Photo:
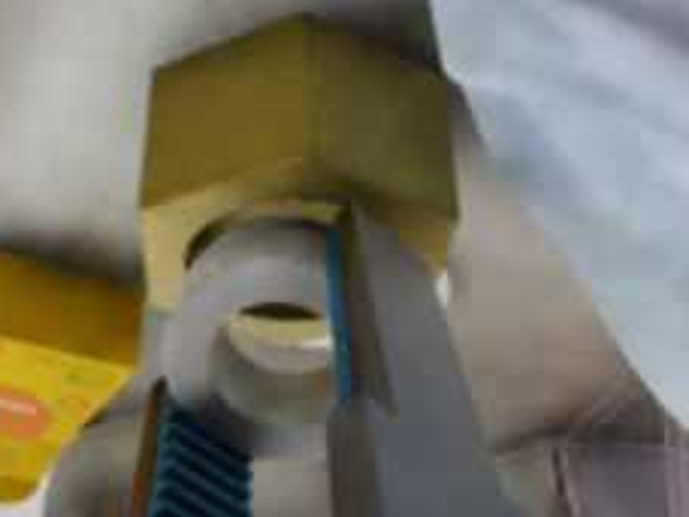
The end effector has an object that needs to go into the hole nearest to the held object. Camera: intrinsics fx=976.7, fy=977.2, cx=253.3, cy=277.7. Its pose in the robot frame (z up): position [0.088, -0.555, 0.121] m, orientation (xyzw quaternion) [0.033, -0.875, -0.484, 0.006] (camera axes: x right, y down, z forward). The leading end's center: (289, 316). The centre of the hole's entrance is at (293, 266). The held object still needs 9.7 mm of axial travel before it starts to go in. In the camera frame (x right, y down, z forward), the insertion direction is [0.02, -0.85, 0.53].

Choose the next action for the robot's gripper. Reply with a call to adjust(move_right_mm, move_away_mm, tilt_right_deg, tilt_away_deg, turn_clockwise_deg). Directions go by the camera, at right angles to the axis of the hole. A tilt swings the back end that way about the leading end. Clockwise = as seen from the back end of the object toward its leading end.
adjust(0.6, -0.2, 5, 31, 0)

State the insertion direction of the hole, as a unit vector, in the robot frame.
[0.00, 0.00, -1.00]

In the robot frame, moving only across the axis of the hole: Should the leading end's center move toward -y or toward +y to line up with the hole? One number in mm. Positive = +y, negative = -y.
0
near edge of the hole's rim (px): (293, 200)
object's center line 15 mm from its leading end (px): (280, 364)
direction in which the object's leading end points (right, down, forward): [0.13, -0.45, 0.88]
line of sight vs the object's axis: 30°
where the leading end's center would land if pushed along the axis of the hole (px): (289, 267)
